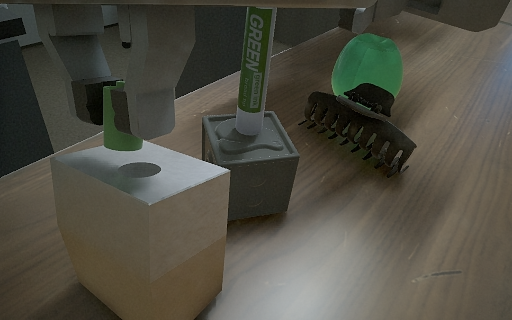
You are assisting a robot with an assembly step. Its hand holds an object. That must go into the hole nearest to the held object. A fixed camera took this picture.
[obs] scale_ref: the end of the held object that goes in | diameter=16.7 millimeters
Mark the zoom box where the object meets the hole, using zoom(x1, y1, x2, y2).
zoom(50, 90, 180, 220)
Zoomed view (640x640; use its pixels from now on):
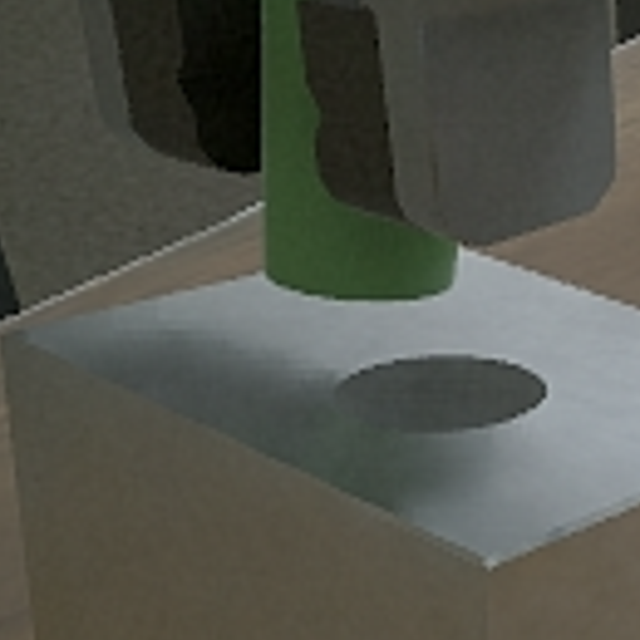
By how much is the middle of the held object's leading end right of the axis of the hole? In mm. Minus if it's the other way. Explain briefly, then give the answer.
Leading end at [360, 278], hole at [441, 391]
Gap along the axis ≈ 10.6 mm
Pushed straight in, it lands at [365, 393]
Its miss has a component of 75.8 px left
Scale that way ≈ 11.94 px/mm
Offset = 75.8 / 11.94 = 6.3 mm
So: -6.3
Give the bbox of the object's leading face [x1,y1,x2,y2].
[263, 255, 455, 303]
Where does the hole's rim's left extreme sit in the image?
[332, 396]
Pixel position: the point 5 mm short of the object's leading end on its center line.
[363, 221]
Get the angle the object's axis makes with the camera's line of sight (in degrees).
75°
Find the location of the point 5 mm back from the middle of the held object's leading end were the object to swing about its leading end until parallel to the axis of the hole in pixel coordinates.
[358, 222]
